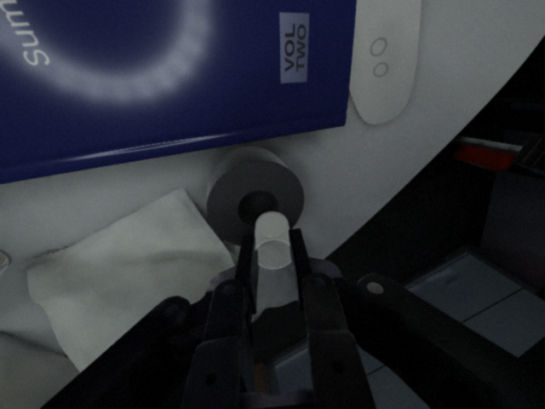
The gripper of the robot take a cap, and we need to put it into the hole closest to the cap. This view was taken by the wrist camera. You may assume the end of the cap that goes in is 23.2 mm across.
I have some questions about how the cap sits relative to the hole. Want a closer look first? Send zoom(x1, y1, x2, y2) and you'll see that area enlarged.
zoom(210, 160, 330, 280)
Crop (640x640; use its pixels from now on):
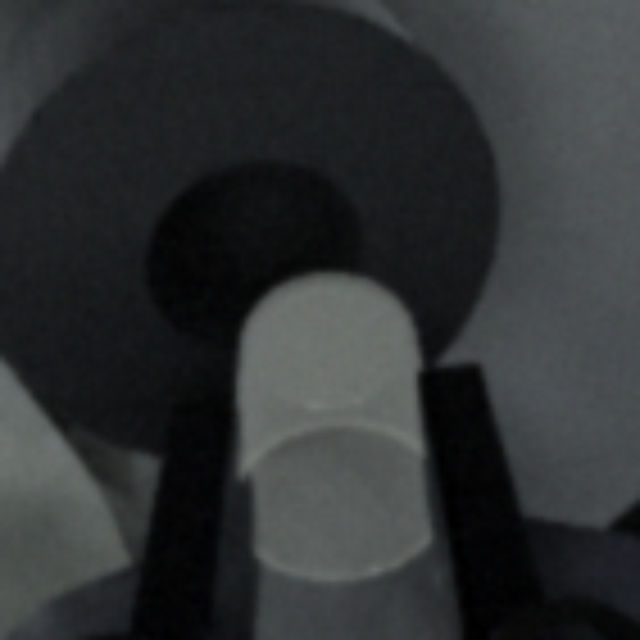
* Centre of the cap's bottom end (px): (328, 342)
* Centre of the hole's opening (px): (256, 260)
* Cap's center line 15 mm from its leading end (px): (333, 418)
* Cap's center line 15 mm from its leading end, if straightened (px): (360, 414)
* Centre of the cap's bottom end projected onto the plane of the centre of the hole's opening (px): (318, 320)
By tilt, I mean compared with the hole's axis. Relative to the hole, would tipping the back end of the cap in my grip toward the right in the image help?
Yes
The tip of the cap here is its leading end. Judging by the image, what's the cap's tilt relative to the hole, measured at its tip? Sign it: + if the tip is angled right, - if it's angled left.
12°
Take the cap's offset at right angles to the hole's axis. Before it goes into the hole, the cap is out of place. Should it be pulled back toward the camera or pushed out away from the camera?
Pulled back
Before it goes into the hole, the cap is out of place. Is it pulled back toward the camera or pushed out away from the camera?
Pushed out
